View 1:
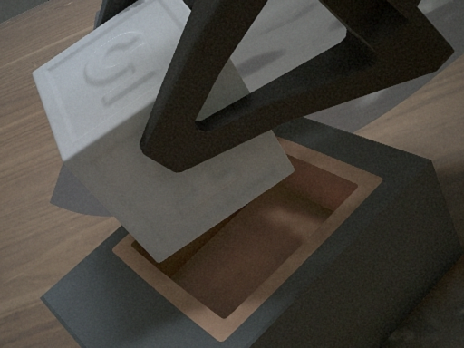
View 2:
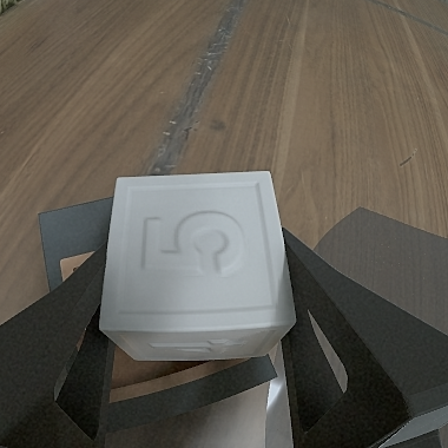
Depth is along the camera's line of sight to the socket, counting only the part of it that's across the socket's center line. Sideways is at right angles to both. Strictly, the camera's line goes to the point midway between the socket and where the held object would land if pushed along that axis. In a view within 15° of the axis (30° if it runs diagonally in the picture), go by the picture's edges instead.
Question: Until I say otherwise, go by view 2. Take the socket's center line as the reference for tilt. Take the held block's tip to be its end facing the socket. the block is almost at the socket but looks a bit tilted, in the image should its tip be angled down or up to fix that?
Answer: its tip should be angled up.

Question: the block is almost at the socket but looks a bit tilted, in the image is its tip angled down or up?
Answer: its tip is angled down.

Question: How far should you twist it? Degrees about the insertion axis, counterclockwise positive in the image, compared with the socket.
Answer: +18.4

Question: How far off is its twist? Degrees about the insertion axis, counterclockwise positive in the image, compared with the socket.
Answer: -18.4

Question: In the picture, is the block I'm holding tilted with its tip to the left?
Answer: No

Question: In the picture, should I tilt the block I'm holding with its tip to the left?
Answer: Yes

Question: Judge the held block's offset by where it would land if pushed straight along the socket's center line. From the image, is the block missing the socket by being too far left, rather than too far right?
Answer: No

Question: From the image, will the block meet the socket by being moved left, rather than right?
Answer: Yes

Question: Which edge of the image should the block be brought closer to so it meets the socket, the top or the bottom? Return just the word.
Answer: bottom

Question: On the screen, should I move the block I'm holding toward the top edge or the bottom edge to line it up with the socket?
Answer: bottom
